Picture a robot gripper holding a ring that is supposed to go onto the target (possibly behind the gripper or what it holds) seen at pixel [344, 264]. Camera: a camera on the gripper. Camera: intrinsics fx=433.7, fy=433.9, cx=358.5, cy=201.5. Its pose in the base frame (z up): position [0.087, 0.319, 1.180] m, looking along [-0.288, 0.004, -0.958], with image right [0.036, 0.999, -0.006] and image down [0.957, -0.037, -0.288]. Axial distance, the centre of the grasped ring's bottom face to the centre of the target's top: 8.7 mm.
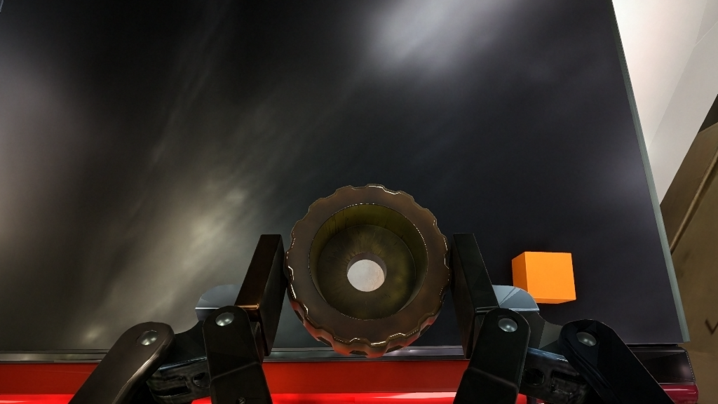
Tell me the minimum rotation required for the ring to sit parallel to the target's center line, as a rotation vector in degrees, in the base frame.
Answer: [2, 5, 0]
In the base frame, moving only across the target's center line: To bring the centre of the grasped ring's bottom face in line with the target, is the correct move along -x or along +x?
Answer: -x
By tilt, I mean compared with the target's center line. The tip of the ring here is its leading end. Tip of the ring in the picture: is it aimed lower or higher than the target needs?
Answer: lower
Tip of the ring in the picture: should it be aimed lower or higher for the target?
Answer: higher
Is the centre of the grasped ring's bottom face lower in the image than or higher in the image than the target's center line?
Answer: lower
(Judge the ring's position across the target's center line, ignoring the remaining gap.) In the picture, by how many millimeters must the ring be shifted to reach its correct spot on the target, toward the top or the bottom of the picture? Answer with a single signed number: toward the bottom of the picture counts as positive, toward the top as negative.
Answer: -7.1 mm
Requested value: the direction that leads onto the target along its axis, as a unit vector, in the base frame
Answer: [0.00, 0.00, -1.00]
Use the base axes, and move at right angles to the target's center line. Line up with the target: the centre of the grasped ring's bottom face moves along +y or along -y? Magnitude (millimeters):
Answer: -y, 8.6 mm
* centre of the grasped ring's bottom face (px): (365, 278)
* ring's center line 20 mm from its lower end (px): (367, 266)
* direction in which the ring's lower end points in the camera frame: [-0.02, 0.38, 0.93]
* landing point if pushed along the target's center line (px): (365, 280)
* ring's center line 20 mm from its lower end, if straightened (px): (366, 271)
